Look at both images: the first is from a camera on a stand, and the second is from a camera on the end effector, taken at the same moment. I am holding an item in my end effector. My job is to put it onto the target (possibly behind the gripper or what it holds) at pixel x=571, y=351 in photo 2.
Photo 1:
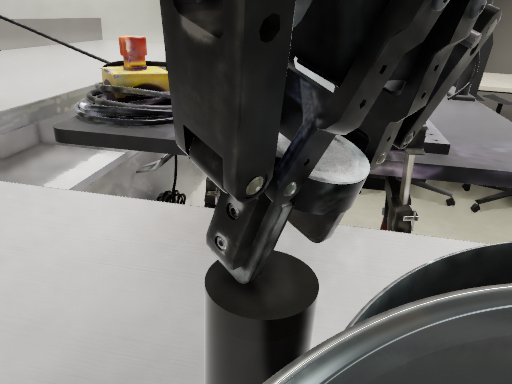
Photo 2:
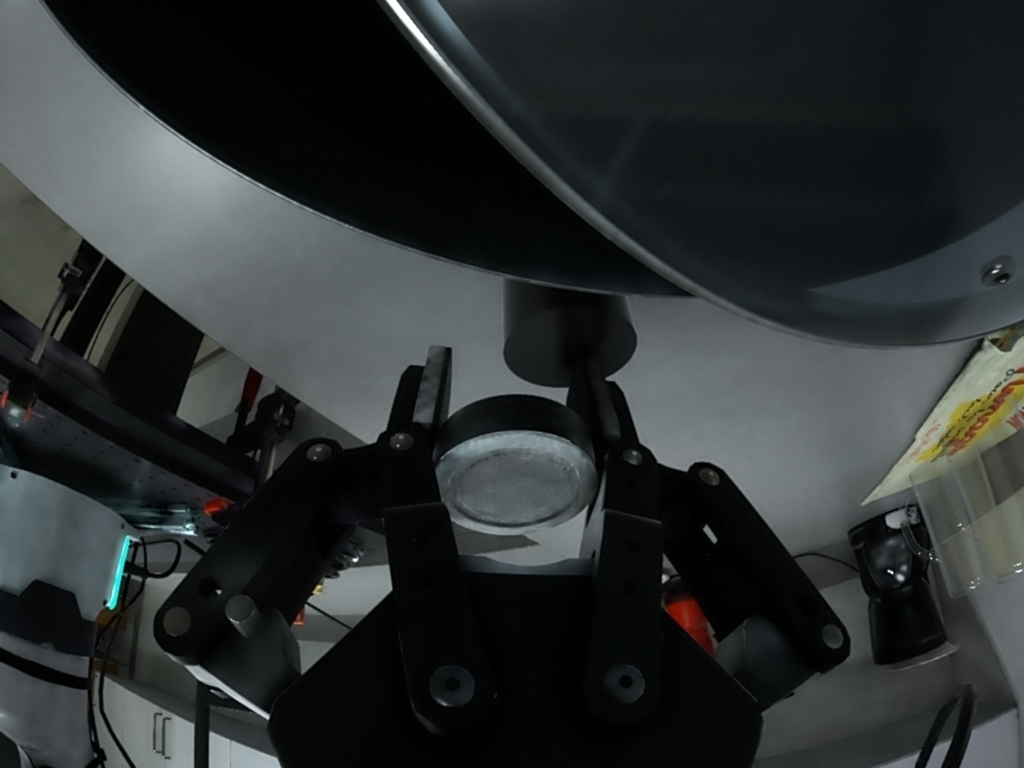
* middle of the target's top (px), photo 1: (261,279)
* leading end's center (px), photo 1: (300,178)
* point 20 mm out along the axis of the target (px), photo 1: (264,230)
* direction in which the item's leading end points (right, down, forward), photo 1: [-0.26, 0.80, 0.53]
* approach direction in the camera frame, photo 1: [-0.05, 0.91, 0.41]
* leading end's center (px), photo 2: (512,452)
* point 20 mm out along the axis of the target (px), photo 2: (578,408)
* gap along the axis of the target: 33.4 mm
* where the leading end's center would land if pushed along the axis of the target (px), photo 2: (508,350)
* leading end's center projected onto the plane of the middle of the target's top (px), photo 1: (292,258)
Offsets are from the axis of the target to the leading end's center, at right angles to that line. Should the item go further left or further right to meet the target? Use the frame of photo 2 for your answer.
right
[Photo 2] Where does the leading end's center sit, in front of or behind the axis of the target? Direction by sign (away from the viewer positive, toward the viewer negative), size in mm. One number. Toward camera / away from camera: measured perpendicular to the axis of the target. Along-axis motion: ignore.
-3.3
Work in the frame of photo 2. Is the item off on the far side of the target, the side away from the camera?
No
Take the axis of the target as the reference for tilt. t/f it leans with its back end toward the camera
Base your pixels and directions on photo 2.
true
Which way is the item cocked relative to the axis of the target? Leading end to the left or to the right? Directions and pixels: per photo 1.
left
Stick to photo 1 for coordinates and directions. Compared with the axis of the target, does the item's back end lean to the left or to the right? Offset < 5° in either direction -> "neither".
right
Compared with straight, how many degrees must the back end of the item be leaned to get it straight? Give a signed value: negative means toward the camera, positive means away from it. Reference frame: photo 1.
+8°
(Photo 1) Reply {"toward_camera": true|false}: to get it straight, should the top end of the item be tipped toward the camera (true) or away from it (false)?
{"toward_camera": false}
